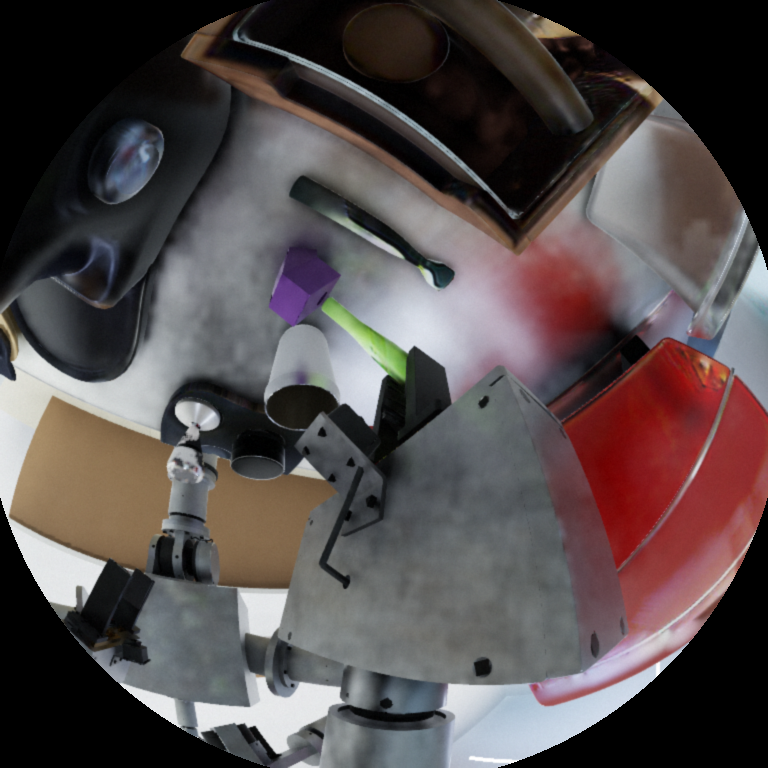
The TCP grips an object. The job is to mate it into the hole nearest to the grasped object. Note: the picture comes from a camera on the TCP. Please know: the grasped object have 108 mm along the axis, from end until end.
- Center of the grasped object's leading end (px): [324, 301]
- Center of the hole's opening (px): [322, 298]
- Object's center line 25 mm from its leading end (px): [351, 324]
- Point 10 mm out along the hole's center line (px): [333, 307]
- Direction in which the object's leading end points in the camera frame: [-0.76, -0.64, -0.16]
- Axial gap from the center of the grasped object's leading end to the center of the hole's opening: 2.3 mm
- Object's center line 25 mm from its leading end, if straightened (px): [352, 323]
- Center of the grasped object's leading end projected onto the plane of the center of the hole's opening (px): [322, 299]
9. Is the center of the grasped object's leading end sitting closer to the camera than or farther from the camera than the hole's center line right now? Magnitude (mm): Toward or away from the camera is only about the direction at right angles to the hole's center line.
Hard to tell from this view: probably between 4.0 mm closer and 11.0 mm farther. I'd look again from closer, or from another side.
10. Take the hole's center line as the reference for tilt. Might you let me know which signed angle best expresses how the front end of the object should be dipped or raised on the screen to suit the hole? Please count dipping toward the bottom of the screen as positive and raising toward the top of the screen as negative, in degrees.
+2°
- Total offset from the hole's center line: 3.1 mm
